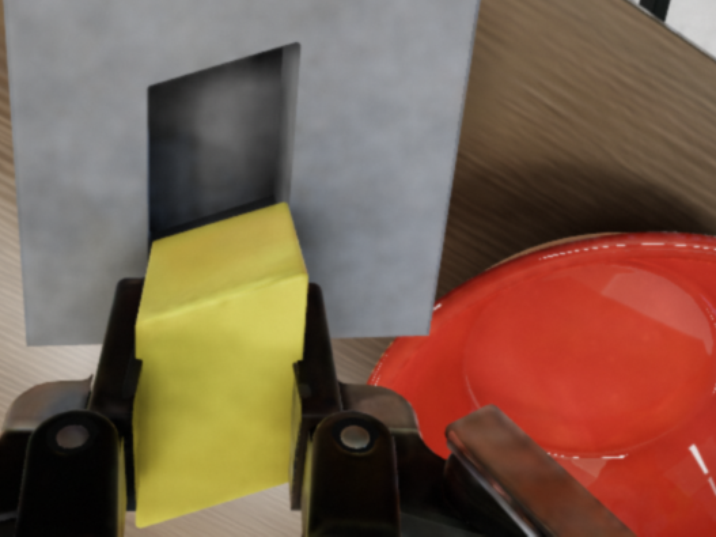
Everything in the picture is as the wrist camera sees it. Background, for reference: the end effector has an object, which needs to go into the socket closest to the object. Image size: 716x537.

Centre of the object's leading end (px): [217, 309]
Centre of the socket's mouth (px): [221, 165]
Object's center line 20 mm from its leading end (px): [216, 356]
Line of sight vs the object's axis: 25°
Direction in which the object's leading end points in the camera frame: [-0.11, -0.32, 0.94]
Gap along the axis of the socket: 3 mm
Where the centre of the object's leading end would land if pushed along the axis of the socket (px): [216, 301]
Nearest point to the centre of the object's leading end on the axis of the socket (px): [222, 170]

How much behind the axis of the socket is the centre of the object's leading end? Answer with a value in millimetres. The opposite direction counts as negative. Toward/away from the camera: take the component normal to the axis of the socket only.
+30

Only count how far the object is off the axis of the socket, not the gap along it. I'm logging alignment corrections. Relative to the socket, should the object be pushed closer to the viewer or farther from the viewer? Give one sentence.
It should be pushed closer to the viewer.

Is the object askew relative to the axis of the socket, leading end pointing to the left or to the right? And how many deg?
Right, 4°

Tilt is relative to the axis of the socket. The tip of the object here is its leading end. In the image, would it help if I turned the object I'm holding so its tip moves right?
No

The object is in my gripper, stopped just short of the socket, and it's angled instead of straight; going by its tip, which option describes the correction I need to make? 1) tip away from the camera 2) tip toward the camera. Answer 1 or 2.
2

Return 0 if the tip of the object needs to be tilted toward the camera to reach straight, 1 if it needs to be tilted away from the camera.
0
